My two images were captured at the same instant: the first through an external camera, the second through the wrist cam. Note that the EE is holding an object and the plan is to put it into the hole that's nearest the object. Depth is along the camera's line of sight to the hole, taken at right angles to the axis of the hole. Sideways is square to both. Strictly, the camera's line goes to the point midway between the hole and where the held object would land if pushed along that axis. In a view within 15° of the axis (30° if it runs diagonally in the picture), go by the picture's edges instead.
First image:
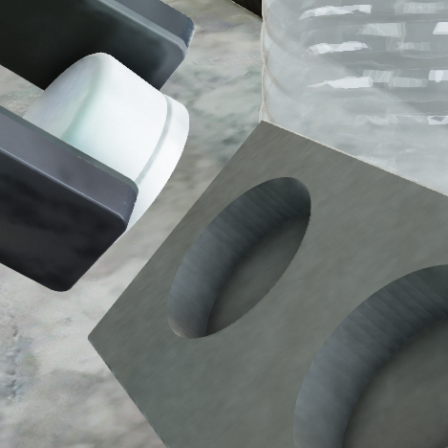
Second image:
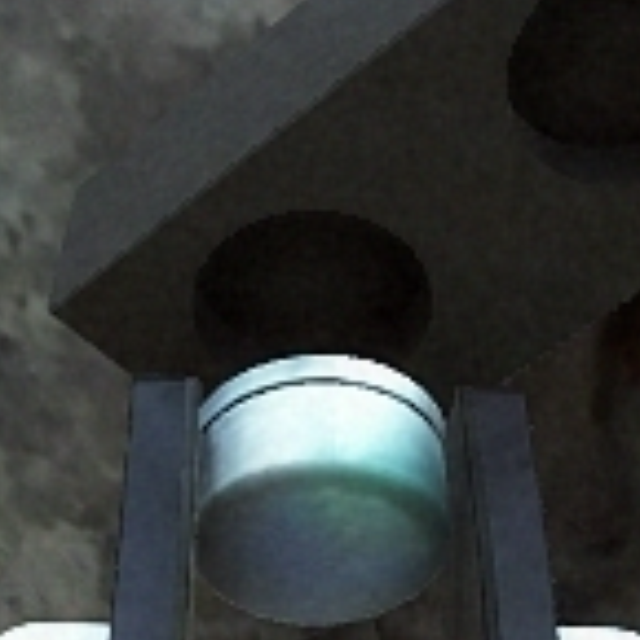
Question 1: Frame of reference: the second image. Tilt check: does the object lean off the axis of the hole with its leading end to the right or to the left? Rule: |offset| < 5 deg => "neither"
neither
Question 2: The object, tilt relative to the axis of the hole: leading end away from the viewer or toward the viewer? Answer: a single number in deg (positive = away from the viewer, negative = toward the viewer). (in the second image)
0
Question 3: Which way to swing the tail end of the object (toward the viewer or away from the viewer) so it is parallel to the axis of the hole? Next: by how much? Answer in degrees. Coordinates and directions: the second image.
0 deg
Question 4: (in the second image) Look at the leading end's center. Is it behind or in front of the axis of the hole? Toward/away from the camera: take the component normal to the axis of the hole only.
behind
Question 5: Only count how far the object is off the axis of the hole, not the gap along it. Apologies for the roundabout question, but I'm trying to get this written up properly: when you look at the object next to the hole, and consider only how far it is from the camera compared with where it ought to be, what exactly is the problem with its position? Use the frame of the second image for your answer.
It's too far from the camera
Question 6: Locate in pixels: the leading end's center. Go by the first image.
x=120, y=183
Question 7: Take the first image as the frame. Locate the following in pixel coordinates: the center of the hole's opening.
x=235, y=256
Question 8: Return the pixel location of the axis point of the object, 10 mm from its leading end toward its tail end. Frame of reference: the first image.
x=69, y=143
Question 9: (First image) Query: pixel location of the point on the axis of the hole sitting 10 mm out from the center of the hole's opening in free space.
x=189, y=218
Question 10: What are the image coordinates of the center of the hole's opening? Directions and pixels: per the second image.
x=312, y=309
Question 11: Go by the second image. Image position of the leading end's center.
x=317, y=450
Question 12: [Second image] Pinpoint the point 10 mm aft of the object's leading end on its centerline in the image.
x=322, y=517
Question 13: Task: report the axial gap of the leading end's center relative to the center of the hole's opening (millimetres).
21.3 mm
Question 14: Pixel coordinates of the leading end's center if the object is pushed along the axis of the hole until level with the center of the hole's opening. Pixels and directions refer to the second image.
x=312, y=328
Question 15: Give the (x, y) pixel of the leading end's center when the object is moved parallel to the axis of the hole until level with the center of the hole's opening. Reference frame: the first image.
x=220, y=264
